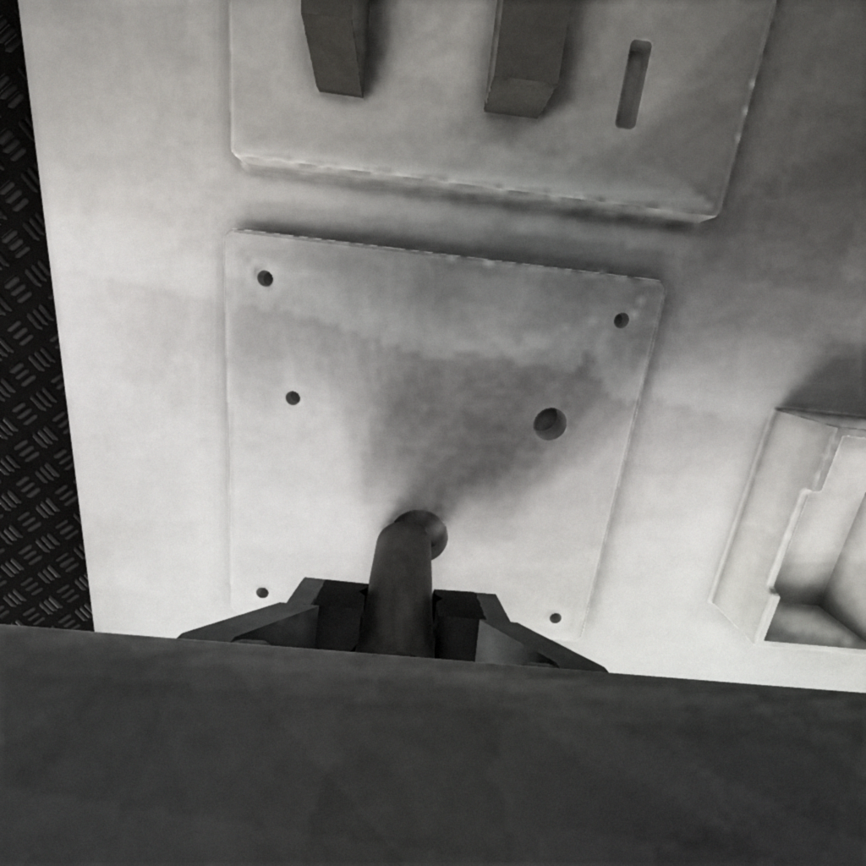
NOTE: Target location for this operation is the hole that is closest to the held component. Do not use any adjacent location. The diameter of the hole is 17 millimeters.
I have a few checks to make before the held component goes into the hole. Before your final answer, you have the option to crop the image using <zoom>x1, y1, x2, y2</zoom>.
<zoom>270, 500, 520, 750</zoom>
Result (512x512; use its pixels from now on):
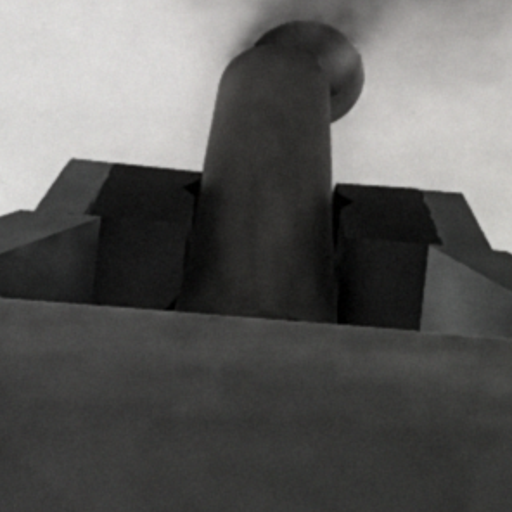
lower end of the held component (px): (273, 92)
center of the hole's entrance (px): (304, 76)
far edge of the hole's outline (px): (300, 129)
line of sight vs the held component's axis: 32°
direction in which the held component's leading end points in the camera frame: [-0.02, -0.29, 0.96]
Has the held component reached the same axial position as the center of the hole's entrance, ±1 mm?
yes
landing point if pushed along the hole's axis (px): (274, 90)
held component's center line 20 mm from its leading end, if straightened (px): (265, 178)
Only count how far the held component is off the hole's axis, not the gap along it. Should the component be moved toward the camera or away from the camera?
toward the camera
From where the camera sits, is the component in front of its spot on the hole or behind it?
behind
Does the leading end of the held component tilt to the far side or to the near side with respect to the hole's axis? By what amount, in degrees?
1° to the near side
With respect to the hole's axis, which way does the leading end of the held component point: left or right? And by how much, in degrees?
1° left
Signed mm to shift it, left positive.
-4.2 mm
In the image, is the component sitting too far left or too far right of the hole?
Left
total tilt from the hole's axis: 1°
